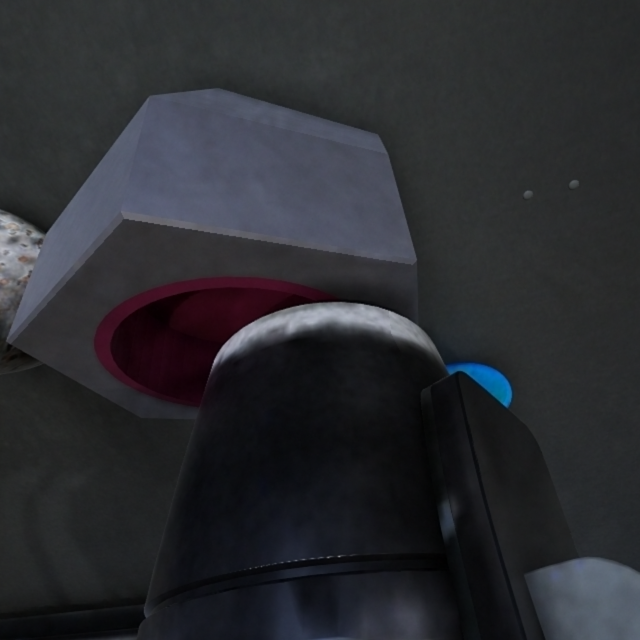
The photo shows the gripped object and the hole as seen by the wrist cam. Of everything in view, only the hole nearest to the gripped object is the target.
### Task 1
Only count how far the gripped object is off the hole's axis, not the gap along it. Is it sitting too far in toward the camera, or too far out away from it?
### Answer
Too far in toward the camera

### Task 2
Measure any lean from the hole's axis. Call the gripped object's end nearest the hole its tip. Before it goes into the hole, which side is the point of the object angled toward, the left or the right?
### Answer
It's angled toward the right.

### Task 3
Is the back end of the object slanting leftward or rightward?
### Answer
It slants leftward.

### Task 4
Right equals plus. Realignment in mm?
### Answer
-19 mm

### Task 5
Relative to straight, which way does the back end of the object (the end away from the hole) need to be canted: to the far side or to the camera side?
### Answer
Far side
